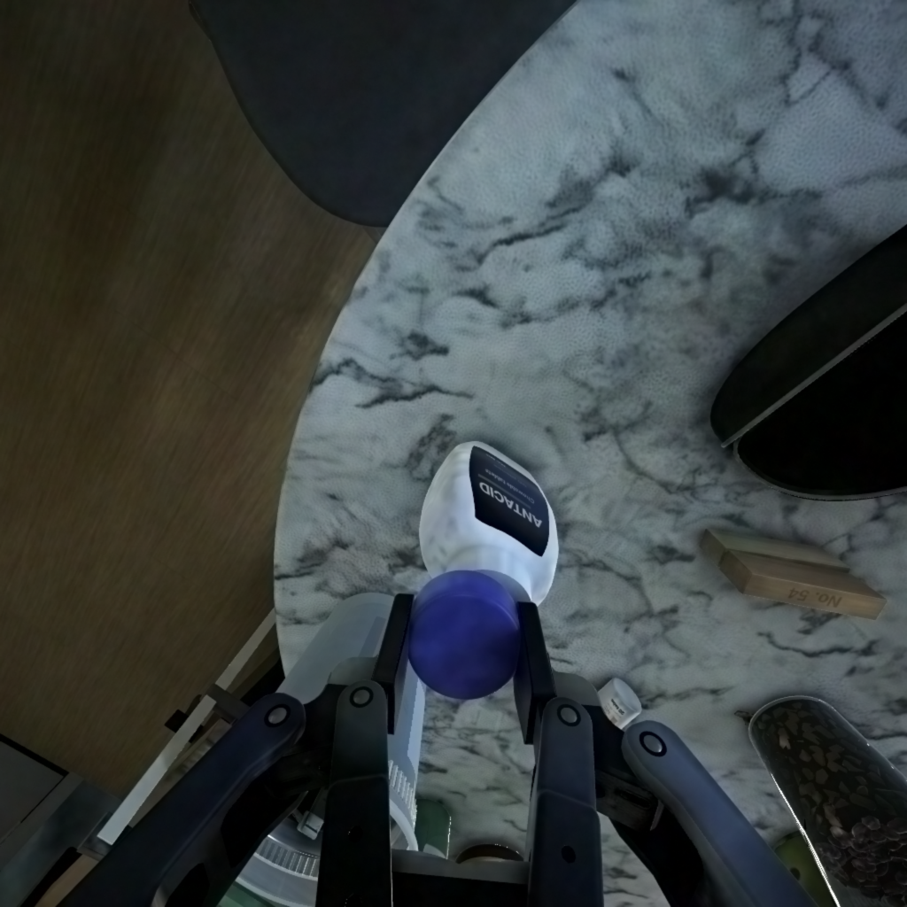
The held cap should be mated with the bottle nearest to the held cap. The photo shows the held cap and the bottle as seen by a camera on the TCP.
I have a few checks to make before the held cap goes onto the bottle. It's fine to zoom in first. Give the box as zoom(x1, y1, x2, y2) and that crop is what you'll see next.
zoom(380, 510, 600, 730)
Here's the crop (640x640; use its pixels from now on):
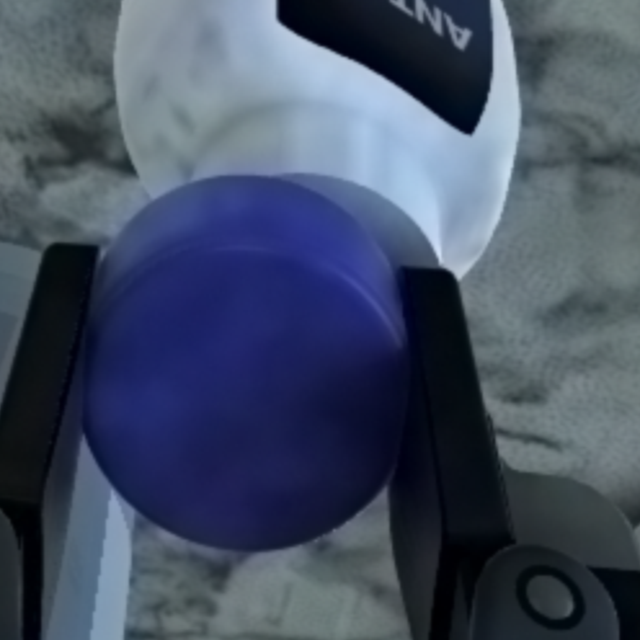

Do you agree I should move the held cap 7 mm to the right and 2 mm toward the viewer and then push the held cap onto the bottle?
No. Swing the held cap's tail end 3 deg to the left and 10 deg away from the viewer, pivoting on its leading end. Then make that move, and push it straight on.

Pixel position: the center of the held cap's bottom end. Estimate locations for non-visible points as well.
(246, 324)

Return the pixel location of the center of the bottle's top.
(305, 294)

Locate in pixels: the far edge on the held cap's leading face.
(237, 469)

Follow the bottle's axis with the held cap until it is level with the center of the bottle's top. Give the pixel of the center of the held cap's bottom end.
(248, 299)

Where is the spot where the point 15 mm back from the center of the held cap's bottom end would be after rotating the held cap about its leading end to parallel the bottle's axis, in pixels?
(235, 419)
